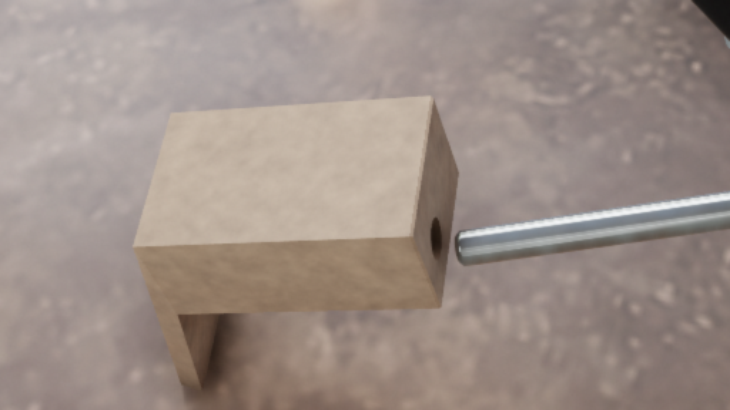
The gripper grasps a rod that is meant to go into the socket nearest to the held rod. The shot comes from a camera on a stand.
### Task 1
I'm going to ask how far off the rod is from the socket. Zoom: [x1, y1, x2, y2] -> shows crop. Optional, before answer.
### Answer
[360, 140, 590, 370]
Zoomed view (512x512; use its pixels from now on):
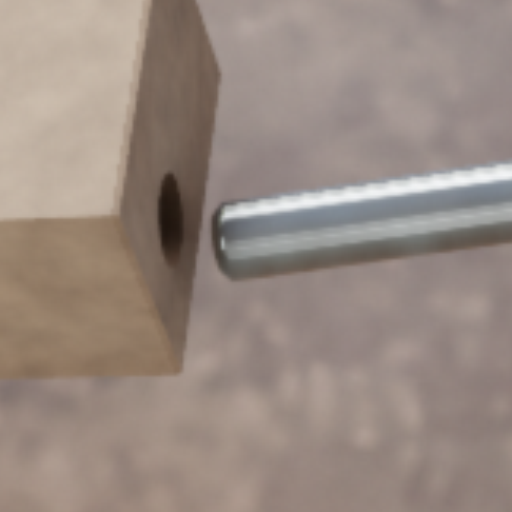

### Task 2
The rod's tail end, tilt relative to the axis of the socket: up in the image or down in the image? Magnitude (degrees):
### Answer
6.2 degrees up

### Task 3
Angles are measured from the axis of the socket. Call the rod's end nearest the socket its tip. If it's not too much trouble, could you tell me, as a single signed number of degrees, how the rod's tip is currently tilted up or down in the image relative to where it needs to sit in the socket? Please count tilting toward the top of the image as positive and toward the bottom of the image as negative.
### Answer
-6.2°

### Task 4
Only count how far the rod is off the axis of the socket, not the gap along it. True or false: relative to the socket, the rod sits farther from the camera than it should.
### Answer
True
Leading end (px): (217, 243)
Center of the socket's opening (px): (170, 220)
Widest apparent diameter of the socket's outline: 98 px
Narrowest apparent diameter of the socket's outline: 24 px
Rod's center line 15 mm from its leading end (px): (379, 220)
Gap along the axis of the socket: 3.1 mm
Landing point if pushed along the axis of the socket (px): (184, 244)
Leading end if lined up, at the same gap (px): (204, 219)
